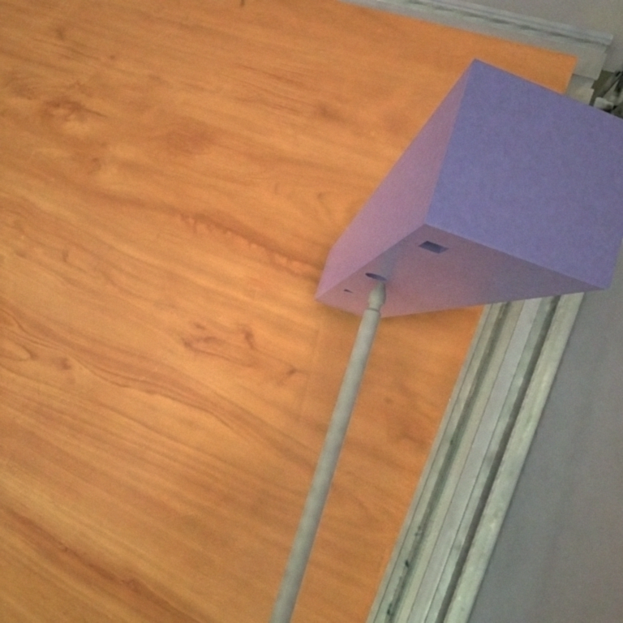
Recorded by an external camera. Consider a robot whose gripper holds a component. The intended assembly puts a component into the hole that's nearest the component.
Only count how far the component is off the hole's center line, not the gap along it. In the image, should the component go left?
Yes
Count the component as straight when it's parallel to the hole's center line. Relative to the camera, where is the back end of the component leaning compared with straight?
Toward the camera
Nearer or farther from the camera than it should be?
farther
